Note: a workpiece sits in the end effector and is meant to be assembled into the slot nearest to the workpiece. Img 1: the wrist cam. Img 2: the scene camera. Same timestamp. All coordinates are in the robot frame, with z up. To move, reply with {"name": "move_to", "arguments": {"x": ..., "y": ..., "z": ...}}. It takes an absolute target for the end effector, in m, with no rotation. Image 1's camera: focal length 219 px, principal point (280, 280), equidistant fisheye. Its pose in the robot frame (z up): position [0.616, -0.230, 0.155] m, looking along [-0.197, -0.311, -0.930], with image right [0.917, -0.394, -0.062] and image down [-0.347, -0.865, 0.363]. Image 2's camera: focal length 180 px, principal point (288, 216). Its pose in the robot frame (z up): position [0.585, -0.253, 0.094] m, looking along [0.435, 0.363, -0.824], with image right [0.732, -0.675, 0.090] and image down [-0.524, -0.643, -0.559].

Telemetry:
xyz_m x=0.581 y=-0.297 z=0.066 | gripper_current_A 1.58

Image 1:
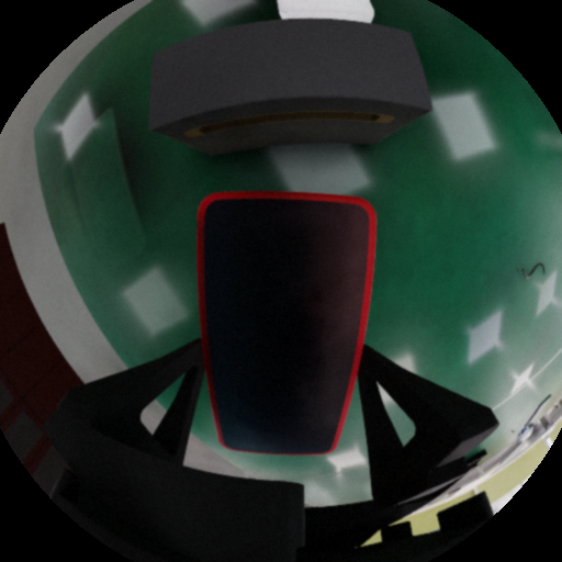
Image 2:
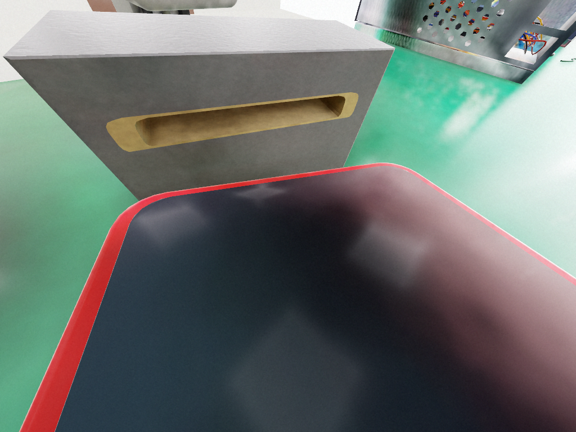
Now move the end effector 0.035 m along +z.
{"name": "move_to", "arguments": {"x": 0.581, "y": -0.297, "z": 0.101}}

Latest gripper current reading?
1.58 A
